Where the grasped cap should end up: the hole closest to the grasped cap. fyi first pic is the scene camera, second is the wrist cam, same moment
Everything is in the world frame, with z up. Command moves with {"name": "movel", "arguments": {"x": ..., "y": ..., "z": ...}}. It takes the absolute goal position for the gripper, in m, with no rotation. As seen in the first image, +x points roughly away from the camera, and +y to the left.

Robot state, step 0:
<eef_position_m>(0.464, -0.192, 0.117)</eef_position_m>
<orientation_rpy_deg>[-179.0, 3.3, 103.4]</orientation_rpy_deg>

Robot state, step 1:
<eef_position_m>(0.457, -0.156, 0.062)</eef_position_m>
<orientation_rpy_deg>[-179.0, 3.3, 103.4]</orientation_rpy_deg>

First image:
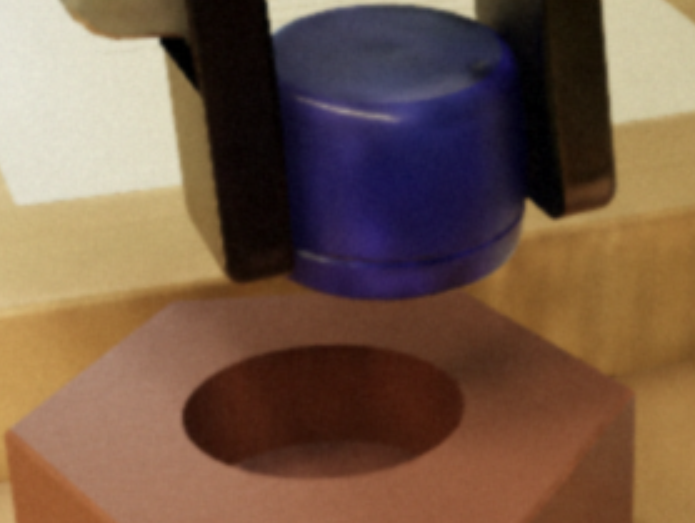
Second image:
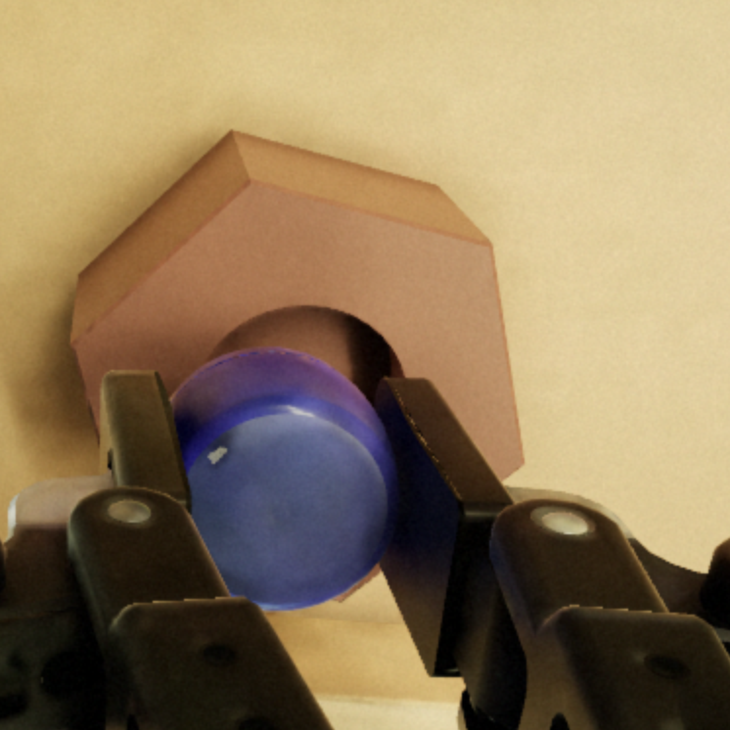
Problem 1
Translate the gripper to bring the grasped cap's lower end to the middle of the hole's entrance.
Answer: {"name": "movel", "arguments": {"x": 0.457, "y": -0.148, "z": 0.041}}

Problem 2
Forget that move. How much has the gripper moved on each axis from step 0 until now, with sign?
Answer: (-0.007, 0.036, -0.055)

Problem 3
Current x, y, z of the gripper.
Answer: (0.457, -0.156, 0.062)
